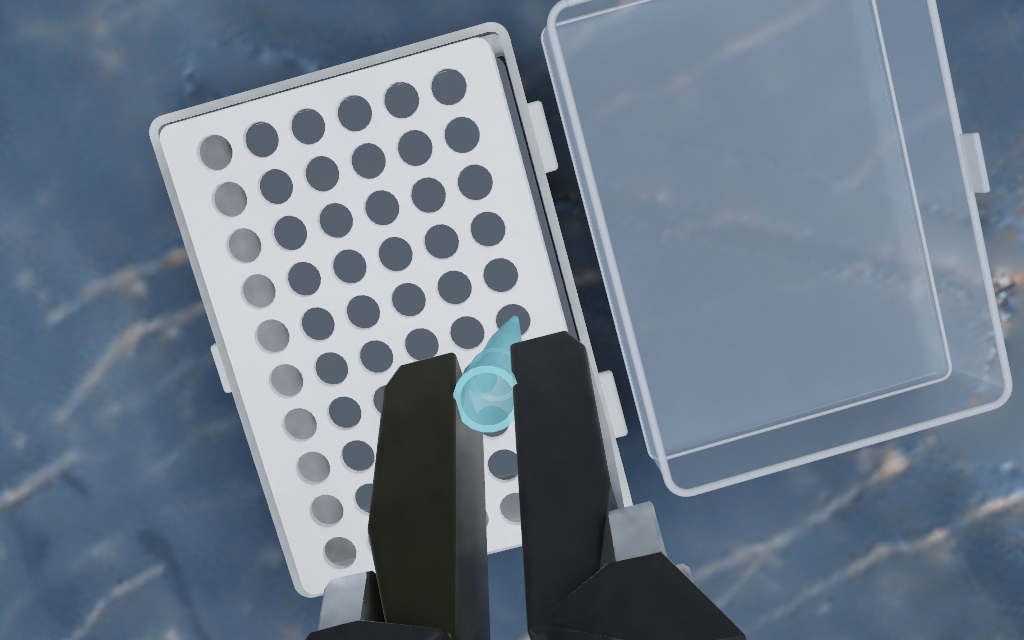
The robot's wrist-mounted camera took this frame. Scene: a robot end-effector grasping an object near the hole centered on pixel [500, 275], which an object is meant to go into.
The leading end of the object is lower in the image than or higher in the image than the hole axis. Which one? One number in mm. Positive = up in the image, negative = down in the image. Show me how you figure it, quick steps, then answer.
Leading end at [514, 319], hole at [500, 275]
Gap along the axis ≈ 18.9 mm
Pushed straight in, it lands at [517, 305]
Its miss has a component of 29.8 px down in the image
Scale that way ≈ 4.51 px/mm
Offset = 29.8 / 4.51 = 6.6 mm
=> -6.6
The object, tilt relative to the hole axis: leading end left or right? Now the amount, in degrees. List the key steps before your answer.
Leading end at [514, 319]
50 mm back along its center line: [496, 369]
If it were straight, that would be at [505, 372]
The difference has a component of 8.2 px left
At about 6.46 px/mm, that's 8.2 / 6.46 = 1.3 mm
Its tail end leans asin(1.3 / 50) = 1° that way, so its leading end points right
=> right, 1°
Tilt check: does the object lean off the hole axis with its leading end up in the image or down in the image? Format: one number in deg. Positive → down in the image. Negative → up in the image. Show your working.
Leading end at [514, 319]
50 mm back along its center line: [496, 369]
If it were straight, that would be at [505, 372]
The difference has a component of 2.9 px up in the image
At about 6.33 px/mm, that's 2.9 / 6.33 = 0.5 mm
Its tail end leans asin(0.5 / 50) = 1° that way, so its leading end points down in the image
=> 1
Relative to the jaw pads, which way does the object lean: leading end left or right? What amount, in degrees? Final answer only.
0°
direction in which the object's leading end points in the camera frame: [0.06, -0.15, 0.99]
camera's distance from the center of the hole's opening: 22.7 cm
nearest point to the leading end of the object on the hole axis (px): [496, 287]
